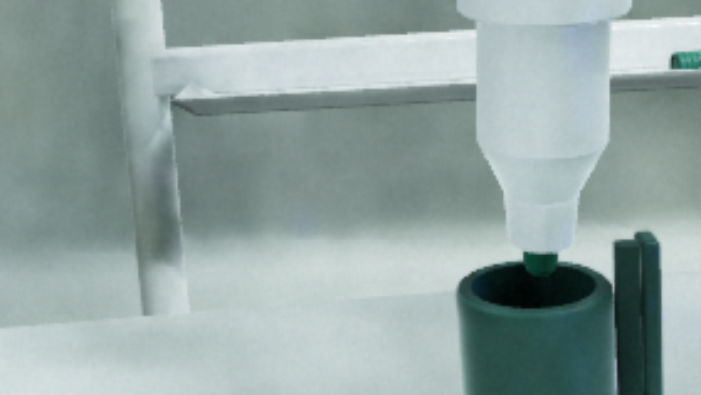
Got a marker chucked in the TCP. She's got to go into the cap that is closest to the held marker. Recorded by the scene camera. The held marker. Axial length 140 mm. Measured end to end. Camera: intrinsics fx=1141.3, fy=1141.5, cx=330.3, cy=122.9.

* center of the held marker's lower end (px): (540, 274)
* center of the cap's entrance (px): (533, 285)
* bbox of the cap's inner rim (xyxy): [471, 264, 596, 309]
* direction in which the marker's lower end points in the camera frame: [0.05, 0.95, 0.30]
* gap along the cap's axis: 2 mm
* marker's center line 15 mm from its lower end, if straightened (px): (536, 142)
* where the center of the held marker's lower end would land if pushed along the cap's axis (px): (541, 291)

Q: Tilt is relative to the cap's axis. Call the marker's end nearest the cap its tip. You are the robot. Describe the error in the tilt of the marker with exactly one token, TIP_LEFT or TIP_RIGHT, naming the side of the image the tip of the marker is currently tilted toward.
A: TIP_LEFT

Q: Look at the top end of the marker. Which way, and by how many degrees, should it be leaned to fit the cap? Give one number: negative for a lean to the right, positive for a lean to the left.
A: +2°

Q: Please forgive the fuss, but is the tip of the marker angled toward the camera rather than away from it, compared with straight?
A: No

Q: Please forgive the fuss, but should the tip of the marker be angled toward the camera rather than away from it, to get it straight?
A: Yes

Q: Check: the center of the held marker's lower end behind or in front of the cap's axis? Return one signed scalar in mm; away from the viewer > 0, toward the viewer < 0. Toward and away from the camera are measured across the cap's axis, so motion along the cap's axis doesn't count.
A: -2
